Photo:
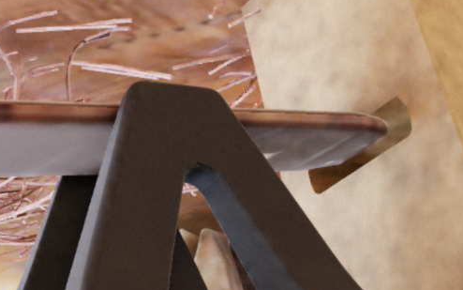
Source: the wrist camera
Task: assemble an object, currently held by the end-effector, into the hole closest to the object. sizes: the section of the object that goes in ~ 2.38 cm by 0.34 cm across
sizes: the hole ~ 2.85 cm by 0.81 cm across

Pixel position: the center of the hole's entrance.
(356,146)
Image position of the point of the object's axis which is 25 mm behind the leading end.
(251,143)
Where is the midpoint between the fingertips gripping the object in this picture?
(135,129)
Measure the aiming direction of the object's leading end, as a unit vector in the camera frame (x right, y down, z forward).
[0.82, 0.08, 0.56]
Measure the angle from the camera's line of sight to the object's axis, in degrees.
49
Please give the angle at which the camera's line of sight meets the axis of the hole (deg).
46
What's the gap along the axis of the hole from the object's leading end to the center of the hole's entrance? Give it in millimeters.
2 mm
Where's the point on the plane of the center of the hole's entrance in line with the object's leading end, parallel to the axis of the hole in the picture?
(369,144)
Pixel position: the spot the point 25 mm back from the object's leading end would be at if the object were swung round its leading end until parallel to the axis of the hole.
(257,129)
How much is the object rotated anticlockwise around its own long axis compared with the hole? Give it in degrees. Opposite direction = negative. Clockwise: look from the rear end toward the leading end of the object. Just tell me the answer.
-6
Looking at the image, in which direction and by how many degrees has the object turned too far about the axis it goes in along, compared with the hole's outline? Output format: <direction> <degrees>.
clockwise 6
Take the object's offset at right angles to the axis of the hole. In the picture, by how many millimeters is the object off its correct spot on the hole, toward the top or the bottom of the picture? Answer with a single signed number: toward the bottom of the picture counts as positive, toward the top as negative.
-1 mm
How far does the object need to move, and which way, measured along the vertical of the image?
1 mm toward the bottom
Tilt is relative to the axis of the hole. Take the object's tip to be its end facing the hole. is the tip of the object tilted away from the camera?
no
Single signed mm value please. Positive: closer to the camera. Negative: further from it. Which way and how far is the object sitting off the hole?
3
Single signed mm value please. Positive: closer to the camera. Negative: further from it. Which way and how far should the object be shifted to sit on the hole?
-3
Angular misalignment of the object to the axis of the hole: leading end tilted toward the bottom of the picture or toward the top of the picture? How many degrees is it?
6° up
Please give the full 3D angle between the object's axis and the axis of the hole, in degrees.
7
